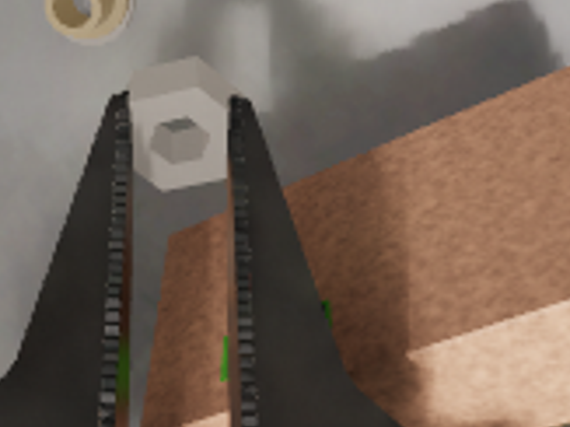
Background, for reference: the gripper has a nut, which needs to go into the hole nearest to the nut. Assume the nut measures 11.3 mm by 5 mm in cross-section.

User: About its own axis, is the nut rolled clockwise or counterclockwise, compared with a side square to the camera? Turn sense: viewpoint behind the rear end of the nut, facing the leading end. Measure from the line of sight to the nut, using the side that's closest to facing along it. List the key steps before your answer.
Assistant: Across its leading end, its midline runs from (207, 175) to (246, 146)
Square to the camera, that would run from (210, 182) to (242, 140)
So it's rolled about 29° clockwise
Final answer: Clockwise
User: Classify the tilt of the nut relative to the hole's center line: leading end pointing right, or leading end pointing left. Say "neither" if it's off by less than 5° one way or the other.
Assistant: Right
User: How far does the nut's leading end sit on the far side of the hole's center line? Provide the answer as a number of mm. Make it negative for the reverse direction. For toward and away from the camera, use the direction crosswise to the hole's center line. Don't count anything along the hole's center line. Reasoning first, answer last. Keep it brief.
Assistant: Leading end at (226, 161), hole at (275, 340)
Gap along the axis ≈ 23.3 mm
Pushed straight in, it lands at (338, 315)
Its miss has a component of 18.4 px toward the camera
Scale that way ≈ 6.08 px/mm
Offset = 18.4 / 6.08 = 3.0 mm
Final answer: -3.0
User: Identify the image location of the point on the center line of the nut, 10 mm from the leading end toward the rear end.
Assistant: (153, 104)
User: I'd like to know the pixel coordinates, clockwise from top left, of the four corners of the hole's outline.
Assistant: (228, 337), (324, 302), (326, 343), (225, 378)
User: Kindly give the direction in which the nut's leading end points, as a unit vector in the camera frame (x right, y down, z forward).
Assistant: [0.74, 0.57, 0.36]
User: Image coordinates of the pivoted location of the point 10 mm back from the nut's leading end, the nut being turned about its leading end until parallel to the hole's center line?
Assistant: (172, 86)
